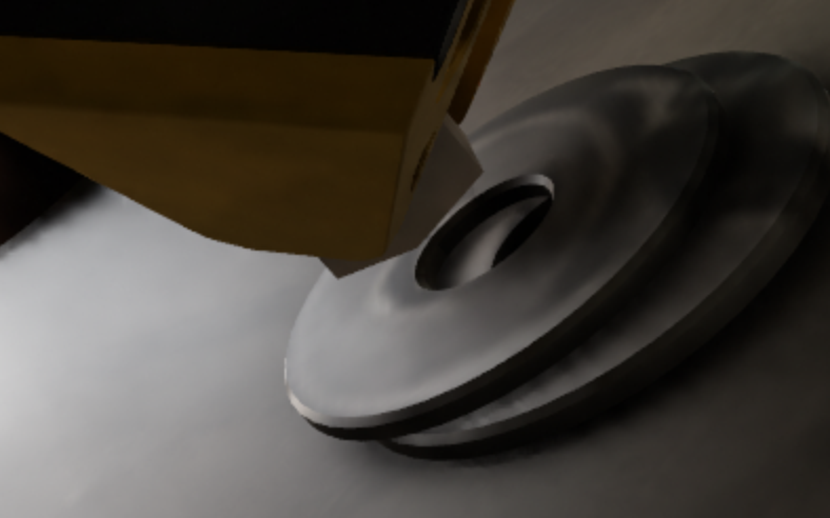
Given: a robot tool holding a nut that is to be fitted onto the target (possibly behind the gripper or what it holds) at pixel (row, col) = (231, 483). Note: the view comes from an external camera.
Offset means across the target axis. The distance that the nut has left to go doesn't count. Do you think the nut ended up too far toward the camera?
No

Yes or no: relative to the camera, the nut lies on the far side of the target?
Yes

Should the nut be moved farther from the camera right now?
No

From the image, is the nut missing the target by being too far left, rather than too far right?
Yes

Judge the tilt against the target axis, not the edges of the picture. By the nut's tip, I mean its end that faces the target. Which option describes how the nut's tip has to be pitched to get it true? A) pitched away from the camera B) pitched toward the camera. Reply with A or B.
B
